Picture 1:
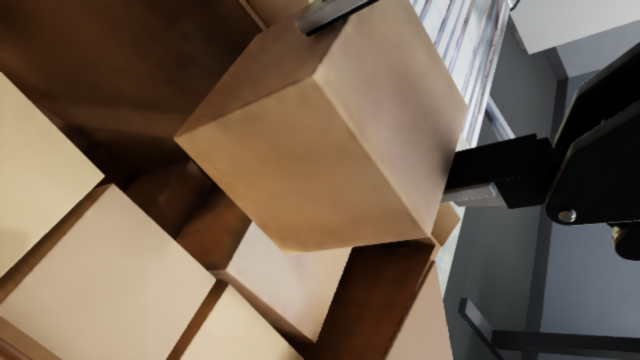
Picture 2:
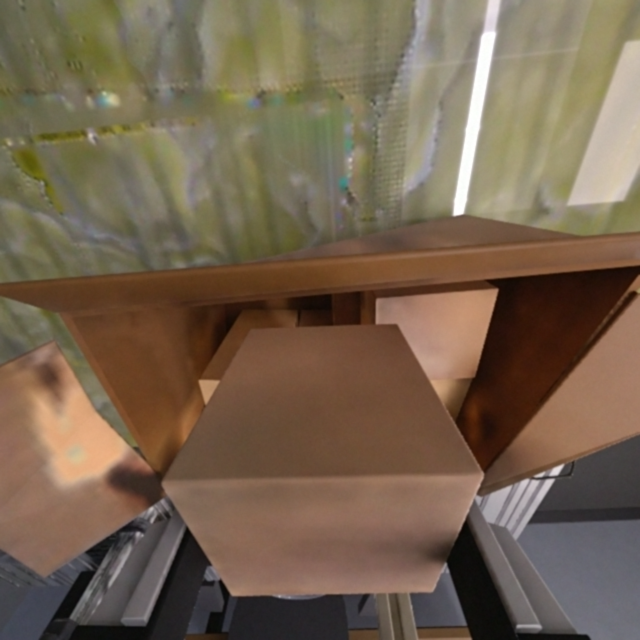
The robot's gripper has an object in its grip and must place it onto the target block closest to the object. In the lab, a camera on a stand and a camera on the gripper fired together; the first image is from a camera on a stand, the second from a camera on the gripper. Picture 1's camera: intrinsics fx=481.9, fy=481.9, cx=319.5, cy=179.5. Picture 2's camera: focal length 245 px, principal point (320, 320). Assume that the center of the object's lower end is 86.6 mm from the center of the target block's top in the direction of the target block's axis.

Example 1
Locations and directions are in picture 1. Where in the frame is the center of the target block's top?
(173, 210)
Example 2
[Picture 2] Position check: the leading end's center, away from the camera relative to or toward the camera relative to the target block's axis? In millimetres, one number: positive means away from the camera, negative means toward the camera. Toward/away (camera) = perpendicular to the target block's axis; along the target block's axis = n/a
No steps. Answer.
-6
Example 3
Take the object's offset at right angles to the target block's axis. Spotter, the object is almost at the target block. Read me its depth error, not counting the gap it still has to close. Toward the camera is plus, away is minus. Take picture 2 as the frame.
+6 mm
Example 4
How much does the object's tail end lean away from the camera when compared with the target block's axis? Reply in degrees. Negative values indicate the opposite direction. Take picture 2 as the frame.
-0.3
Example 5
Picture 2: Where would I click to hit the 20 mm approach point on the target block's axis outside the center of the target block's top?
(351, 316)
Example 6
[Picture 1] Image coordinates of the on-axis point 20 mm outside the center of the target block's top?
(196, 205)
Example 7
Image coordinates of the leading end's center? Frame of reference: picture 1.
(270, 143)
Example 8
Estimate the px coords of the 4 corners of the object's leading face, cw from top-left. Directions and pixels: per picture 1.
(256, 35), (341, 148), (285, 256), (169, 136)
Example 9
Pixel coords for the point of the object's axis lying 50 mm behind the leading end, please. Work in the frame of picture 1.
(385, 108)
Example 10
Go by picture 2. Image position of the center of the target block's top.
(348, 304)
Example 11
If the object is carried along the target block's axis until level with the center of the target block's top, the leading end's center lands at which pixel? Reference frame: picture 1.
(150, 180)
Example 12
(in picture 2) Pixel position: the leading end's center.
(326, 381)
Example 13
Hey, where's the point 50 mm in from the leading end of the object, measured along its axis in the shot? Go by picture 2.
(331, 514)
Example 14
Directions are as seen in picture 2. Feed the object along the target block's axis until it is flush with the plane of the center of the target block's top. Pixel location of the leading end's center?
(323, 301)
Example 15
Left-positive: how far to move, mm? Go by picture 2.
-18 mm
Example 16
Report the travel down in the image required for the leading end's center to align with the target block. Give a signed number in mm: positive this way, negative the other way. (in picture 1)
17
